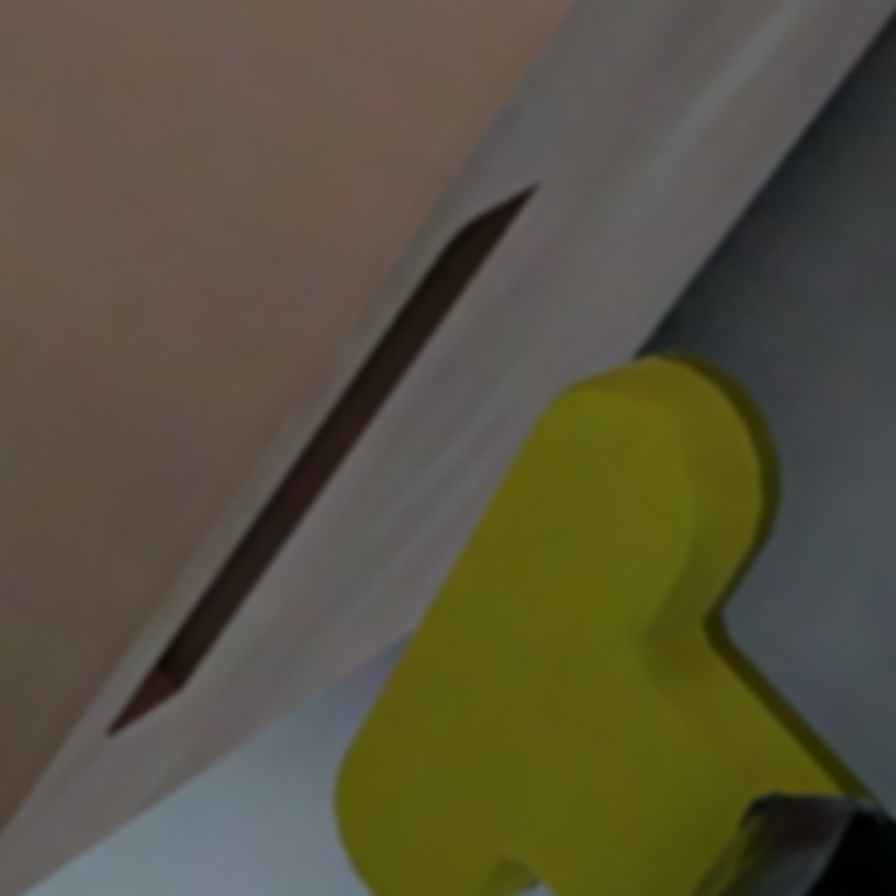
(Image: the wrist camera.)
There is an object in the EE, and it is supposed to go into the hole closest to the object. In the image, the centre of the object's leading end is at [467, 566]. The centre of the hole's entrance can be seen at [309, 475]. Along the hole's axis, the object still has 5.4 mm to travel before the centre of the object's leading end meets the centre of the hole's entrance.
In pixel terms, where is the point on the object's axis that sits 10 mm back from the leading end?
[670, 795]
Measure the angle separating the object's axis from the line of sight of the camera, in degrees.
71 deg
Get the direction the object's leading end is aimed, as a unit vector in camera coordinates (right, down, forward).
[-0.60, -0.71, 0.36]
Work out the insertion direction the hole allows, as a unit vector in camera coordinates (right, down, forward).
[-0.71, -0.68, 0.19]
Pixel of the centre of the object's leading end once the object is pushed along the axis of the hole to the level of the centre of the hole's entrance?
[344, 453]
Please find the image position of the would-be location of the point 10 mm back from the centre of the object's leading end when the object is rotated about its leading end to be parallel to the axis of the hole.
[697, 781]
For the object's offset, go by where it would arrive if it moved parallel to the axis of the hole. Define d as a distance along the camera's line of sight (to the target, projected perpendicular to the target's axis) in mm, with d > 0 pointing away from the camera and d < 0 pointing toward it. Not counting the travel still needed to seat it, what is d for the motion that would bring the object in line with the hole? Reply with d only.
-1.6
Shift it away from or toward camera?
Toward
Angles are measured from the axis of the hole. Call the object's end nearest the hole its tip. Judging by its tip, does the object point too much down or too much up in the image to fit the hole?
up
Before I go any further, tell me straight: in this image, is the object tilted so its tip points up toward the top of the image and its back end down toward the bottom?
Yes
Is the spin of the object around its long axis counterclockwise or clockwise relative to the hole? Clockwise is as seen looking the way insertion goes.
Counterclockwise
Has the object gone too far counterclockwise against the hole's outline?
Yes
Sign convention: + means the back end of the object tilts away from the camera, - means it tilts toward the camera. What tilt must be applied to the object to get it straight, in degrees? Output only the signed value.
+10
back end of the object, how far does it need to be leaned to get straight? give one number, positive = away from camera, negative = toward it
+10°
